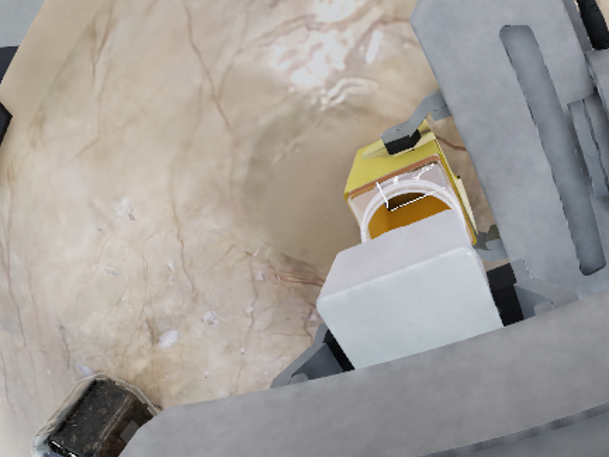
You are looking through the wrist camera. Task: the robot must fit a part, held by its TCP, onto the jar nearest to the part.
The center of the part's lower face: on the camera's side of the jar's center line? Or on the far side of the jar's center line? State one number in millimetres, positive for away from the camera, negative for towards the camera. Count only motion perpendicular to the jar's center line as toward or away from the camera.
4.6
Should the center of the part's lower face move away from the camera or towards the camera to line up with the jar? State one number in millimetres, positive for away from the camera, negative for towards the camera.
-4.6
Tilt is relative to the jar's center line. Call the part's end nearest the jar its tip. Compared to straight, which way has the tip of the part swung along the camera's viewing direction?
Toward the camera
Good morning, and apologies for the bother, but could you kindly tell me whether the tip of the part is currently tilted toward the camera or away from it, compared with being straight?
Toward
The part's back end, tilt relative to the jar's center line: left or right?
left
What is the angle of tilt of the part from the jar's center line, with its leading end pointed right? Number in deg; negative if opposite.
2
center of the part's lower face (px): [418, 283]
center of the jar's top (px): [414, 238]
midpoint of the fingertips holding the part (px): [424, 305]
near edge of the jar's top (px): [408, 189]
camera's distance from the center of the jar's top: 21.3 cm
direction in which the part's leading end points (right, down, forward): [0.08, -0.39, 0.92]
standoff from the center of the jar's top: 34.3 mm
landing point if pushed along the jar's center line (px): [414, 248]
